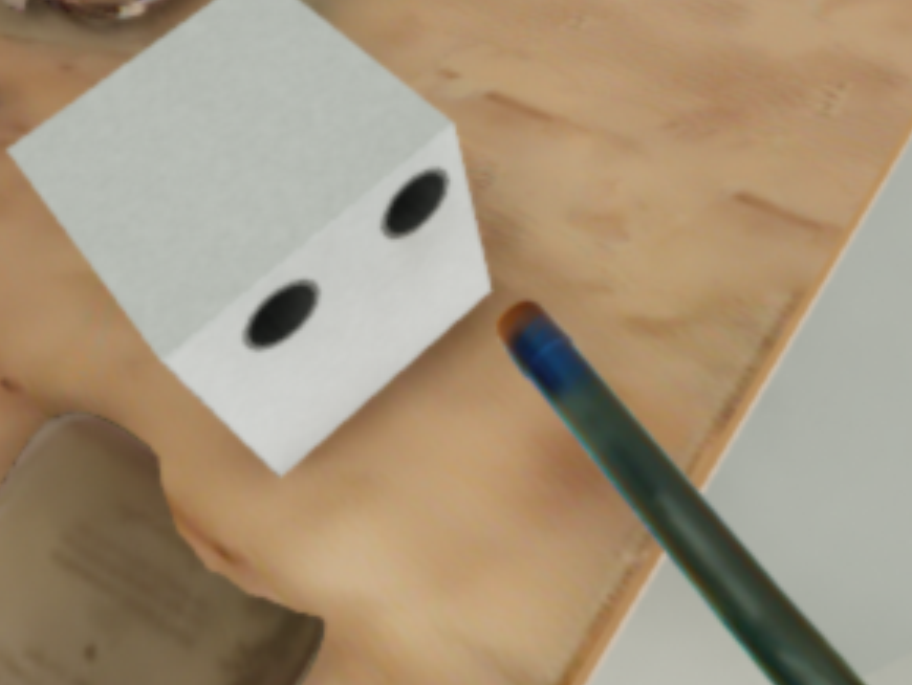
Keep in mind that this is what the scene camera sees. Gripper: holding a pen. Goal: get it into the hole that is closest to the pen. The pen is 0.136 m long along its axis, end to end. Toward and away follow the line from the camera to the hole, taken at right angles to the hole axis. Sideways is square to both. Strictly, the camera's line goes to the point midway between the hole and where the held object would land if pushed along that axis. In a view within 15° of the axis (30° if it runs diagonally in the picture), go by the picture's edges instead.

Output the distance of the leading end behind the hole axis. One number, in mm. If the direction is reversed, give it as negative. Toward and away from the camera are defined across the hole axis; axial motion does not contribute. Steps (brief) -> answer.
Leading end at (512, 313), hole at (415, 203)
Gap along the axis ≈ 21.4 mm
Pushed straight in, it lands at (420, 228)
Its miss has a component of 19.8 px away from the viewer
Scale that way ≈ 3.01 px/mm
Offset = 19.8 / 3.01 = 6.6 mm
Answer: 6.6
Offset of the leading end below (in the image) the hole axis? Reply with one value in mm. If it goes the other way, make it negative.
2.5
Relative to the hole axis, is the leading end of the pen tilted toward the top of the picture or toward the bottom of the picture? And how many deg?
Up, 7 degrees
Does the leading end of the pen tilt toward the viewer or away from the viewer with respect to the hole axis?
Away
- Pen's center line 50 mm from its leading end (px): (765, 620)
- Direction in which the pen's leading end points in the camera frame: [-0.49, -0.62, 0.61]
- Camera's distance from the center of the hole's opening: 14.4 cm
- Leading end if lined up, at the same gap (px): (511, 290)
